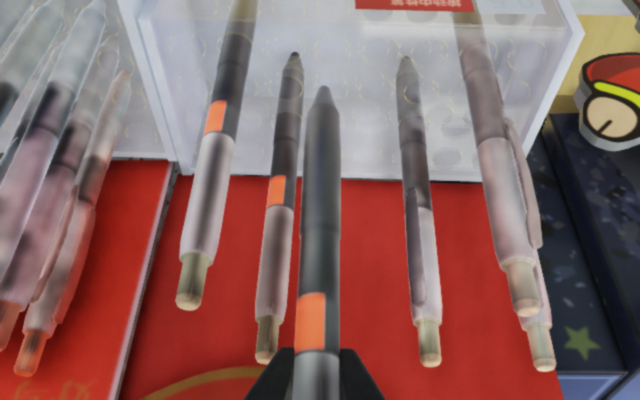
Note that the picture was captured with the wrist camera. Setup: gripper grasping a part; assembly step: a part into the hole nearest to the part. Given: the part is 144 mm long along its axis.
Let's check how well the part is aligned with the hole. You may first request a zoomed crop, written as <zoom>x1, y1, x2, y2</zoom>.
<zoom>250, 10, 410, 170</zoom>
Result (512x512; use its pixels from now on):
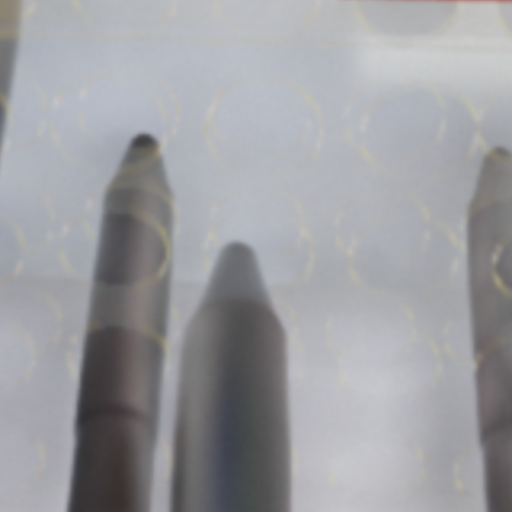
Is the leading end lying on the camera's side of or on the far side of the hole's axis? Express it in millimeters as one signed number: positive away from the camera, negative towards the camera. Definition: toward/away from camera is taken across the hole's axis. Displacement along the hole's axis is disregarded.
-2.3
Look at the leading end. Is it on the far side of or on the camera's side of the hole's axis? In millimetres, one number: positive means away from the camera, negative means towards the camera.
-2.3
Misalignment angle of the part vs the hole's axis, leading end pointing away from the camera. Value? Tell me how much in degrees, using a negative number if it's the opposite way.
-1
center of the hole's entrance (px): [264, 133]
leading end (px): [236, 250]
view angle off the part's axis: 39°
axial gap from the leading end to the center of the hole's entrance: 23.5 mm
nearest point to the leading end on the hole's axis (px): [262, 269]
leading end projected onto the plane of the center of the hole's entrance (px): [240, 115]
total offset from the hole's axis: 3.5 mm
